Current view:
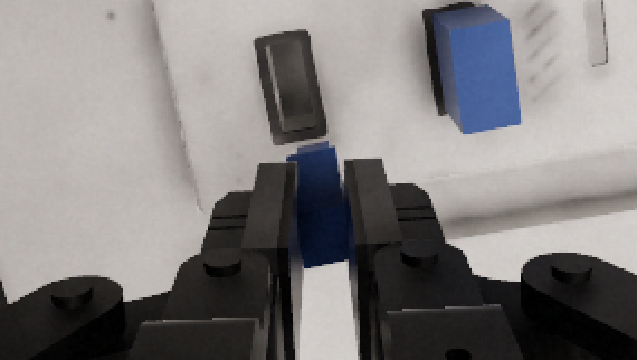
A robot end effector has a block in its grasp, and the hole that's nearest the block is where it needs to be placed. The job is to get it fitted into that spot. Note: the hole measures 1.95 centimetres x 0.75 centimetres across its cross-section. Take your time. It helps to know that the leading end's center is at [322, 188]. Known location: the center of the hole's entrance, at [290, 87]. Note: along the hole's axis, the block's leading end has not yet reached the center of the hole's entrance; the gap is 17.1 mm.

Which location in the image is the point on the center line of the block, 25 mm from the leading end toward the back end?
[323, 233]

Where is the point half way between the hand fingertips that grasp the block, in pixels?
[322, 228]

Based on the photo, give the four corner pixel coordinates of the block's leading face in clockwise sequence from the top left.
[296, 147], [328, 140], [347, 229], [315, 235]

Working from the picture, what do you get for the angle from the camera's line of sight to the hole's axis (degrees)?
16°

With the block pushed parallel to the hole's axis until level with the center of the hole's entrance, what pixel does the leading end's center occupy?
[321, 157]

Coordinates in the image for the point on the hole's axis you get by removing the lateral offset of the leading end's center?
[288, 112]

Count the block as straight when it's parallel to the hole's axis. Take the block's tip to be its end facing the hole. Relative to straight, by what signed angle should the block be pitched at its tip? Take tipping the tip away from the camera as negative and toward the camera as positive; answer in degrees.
+5°

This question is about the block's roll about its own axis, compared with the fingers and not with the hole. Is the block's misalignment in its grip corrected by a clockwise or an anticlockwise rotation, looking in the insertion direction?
Clockwise

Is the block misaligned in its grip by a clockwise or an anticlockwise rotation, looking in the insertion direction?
Anticlockwise

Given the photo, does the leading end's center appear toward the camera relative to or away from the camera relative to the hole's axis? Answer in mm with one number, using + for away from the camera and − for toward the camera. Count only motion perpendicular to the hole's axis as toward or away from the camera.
+15.3
